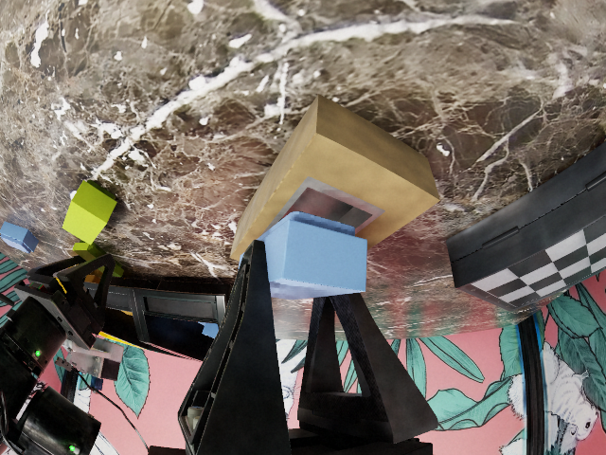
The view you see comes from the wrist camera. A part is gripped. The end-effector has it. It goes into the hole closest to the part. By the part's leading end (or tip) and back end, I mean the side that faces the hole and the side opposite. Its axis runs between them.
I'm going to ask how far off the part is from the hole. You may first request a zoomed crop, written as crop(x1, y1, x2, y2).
crop(120, 60, 400, 340)
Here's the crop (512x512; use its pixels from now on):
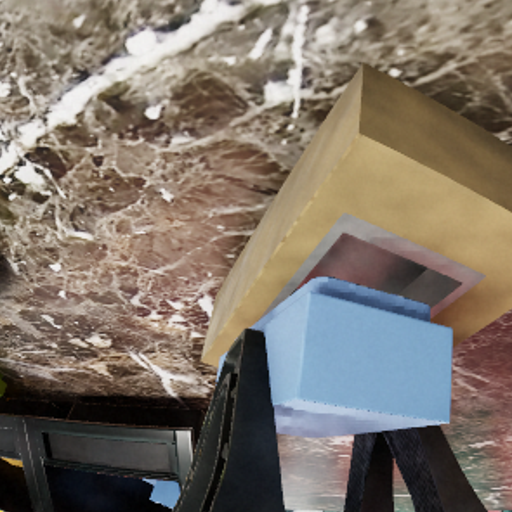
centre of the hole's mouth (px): (340, 321)
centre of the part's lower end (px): (317, 326)
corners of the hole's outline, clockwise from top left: (343, 232), (463, 283), (339, 378), (245, 349)
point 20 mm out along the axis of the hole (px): (335, 385)
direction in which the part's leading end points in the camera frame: [0.09, -0.94, 0.34]
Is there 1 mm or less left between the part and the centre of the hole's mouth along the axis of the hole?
no
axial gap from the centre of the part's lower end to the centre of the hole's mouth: 13 mm
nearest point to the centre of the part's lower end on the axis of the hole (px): (337, 362)
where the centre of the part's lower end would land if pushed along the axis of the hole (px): (322, 281)
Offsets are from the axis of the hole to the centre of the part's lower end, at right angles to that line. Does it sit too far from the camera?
No.
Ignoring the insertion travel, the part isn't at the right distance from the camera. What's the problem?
It's too close to the camera.
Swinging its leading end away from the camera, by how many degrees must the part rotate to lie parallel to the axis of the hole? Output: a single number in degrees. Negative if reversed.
14
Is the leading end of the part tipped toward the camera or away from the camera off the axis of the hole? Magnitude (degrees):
toward, 14 degrees
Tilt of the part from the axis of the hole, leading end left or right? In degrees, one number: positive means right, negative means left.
0
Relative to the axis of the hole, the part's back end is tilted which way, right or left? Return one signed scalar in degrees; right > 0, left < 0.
0
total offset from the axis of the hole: 19 mm
